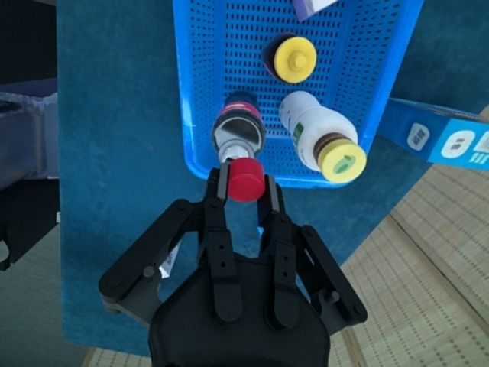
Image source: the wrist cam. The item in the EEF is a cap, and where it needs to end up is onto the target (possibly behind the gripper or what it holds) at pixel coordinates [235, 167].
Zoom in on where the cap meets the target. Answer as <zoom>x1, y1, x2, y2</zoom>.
<zoom>180, 130, 280, 230</zoom>
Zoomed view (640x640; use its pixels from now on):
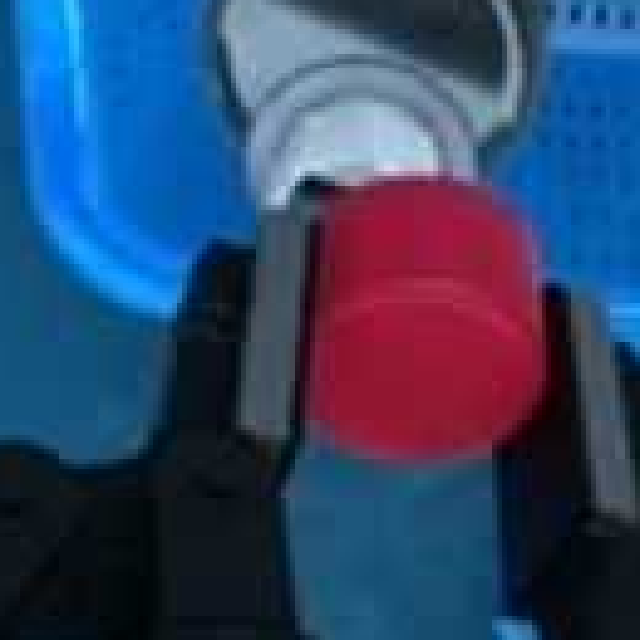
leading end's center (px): (416, 267)
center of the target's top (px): (353, 237)
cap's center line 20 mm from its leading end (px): (416, 382)
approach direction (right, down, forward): [0.01, -0.51, 0.86]
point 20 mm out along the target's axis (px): (345, 310)
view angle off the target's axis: 26 degrees
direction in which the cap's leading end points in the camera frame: [0.00, -0.70, 0.71]
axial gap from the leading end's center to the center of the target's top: 10 mm
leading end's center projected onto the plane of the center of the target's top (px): (417, 233)
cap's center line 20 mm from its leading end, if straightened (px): (415, 348)
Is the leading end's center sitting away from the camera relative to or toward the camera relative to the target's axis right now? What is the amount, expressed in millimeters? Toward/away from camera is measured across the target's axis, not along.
toward, 1 mm
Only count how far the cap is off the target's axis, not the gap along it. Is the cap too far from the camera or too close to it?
Too close to the camera, by 1 mm.
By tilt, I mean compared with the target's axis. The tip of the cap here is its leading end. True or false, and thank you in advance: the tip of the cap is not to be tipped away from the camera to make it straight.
False
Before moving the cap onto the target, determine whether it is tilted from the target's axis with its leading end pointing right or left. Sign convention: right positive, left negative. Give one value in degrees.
-2
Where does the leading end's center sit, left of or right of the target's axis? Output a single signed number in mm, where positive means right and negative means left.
8
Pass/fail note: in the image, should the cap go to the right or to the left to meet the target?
To the left
